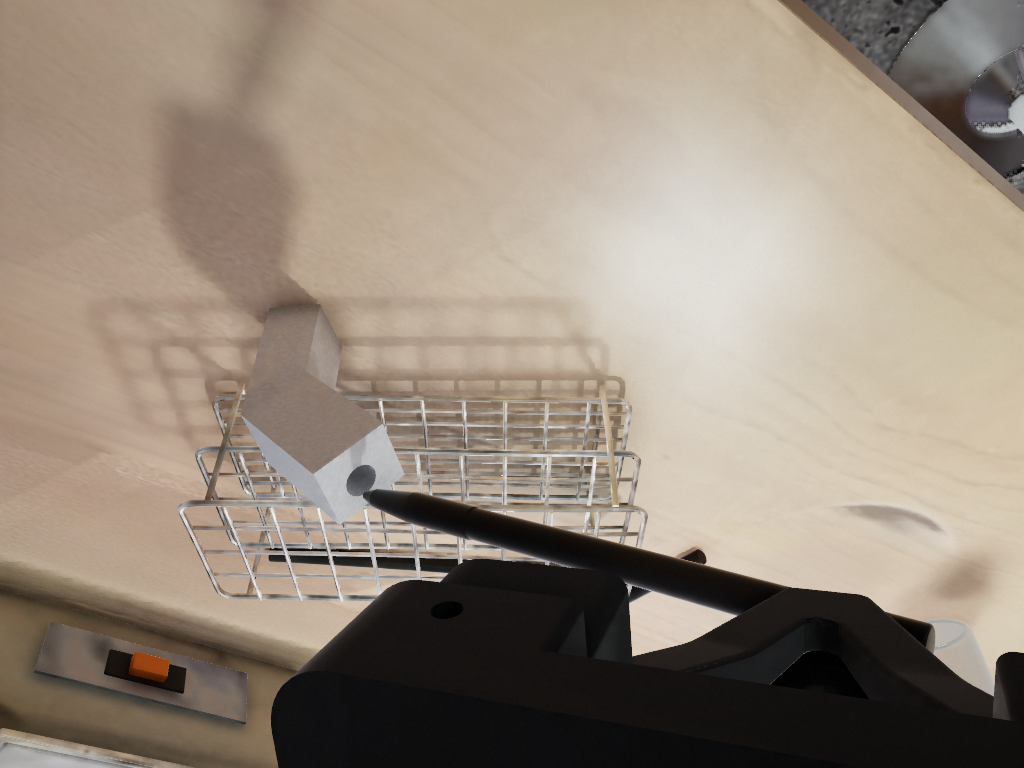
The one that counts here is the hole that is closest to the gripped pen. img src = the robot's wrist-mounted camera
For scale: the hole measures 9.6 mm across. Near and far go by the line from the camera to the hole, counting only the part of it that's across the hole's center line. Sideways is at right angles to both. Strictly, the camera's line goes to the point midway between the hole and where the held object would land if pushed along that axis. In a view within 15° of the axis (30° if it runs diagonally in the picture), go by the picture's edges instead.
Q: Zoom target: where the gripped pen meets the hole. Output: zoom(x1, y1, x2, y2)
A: zoom(310, 410, 460, 560)
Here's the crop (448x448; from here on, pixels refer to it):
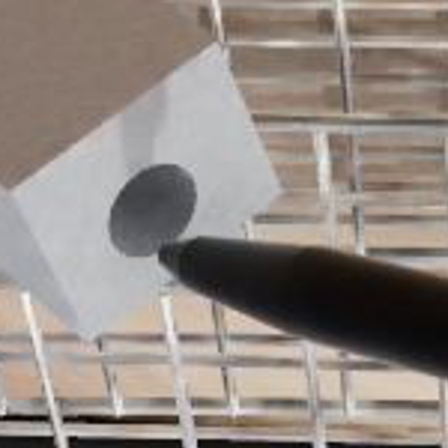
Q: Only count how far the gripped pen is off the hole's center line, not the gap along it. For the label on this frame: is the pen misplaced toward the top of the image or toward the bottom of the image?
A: Bottom
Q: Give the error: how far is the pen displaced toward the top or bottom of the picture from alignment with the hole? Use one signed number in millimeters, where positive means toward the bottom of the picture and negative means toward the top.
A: +2.5 mm
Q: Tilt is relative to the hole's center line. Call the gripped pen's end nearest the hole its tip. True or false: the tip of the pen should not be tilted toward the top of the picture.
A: False
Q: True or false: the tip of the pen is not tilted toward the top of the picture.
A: True
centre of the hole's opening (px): [153, 210]
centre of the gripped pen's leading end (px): [164, 254]
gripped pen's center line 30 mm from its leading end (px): [394, 316]
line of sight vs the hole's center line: 43°
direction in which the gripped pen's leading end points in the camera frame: [-0.76, -0.09, 0.64]
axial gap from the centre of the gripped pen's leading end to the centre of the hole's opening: 4.1 mm
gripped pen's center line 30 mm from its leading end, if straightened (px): [357, 406]
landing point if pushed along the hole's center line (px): [140, 235]
